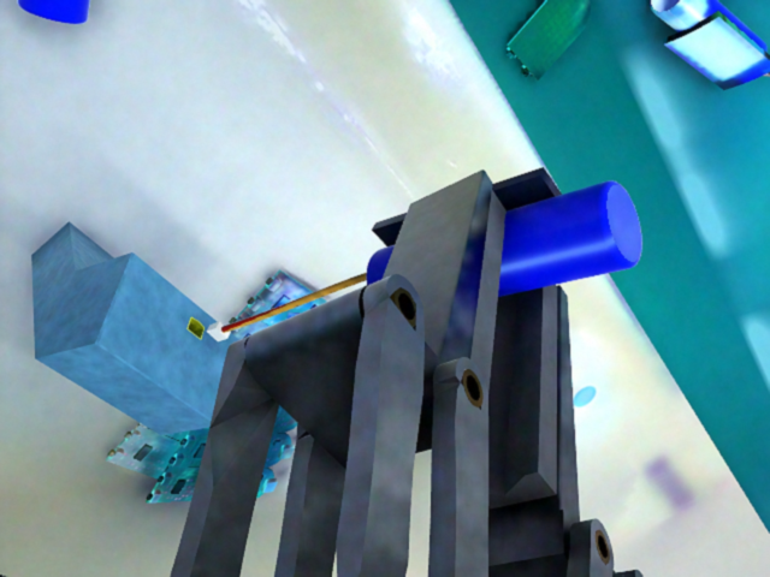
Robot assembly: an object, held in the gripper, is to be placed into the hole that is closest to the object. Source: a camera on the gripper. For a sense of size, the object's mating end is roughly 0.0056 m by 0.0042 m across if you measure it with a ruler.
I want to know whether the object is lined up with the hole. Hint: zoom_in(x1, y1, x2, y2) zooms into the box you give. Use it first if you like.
zoom_in(150, 260, 290, 400)
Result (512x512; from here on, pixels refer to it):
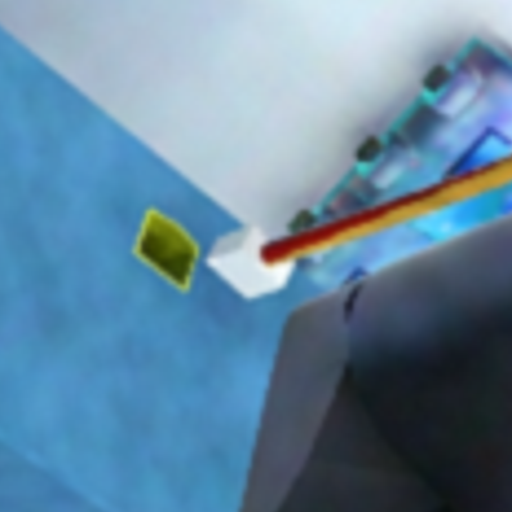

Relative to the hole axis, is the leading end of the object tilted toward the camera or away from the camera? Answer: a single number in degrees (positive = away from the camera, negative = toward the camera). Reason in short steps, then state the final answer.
Leading end at x=233, y=266
30 mm back along its center line: x=447, y=212
If it were straight, that would be at x=495, y=204
The difference has a component of 42.4 px toward the camera
At about 6.8 px/mm, that's 42.4 / 6.8 = 6.2 mm
Its rear end leans asin(6.2 / 30) = 12° that way, so its leading end points away from the camera
So: 12

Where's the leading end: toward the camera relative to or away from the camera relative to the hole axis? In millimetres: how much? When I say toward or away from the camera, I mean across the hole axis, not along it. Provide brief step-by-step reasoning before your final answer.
Leading end at x=233, y=266, hole at x=168, y=247
Gap along the axis ≈ 5.5 mm
Pushed straight in, it lands at x=188, y=276
Its miss has a component of 12.6 px away from the camera
Scale that way ≈ 7.38 px/mm
Offset = 12.6 / 7.38 = 1.7 mm
So: Away, 1.7 mm

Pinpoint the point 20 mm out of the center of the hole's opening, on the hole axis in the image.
x=336, y=206

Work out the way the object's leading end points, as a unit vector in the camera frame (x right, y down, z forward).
[-0.75, 0.19, 0.63]
